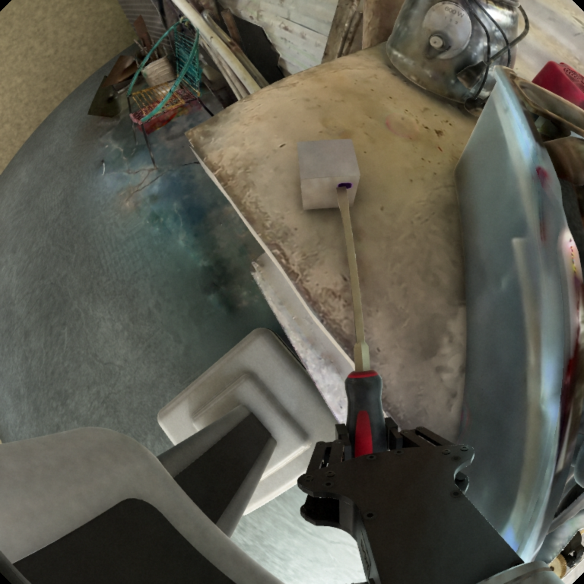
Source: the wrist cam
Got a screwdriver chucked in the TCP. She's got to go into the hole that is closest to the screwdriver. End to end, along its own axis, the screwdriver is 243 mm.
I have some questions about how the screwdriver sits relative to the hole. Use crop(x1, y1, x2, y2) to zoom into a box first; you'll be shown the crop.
crop(290, 130, 390, 230)
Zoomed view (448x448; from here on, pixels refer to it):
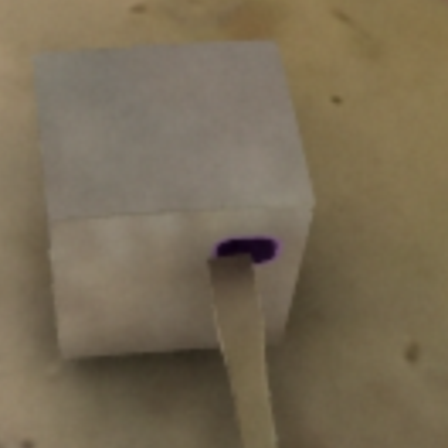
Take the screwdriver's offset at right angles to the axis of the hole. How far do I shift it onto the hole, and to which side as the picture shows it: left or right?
3.3 mm to the right
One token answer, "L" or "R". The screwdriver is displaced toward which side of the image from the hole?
L
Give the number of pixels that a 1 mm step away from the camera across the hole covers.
3.0
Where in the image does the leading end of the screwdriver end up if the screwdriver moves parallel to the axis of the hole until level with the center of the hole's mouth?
(228, 254)
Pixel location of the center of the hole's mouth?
(246, 251)
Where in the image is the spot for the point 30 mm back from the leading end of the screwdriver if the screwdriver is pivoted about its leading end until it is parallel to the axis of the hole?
(253, 406)
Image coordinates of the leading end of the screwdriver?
(228, 257)
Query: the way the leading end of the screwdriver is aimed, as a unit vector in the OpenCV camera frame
[-0.07, -0.98, 0.20]
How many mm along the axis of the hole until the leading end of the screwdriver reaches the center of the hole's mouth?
0.6 mm
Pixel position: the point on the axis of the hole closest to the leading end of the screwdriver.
(247, 253)
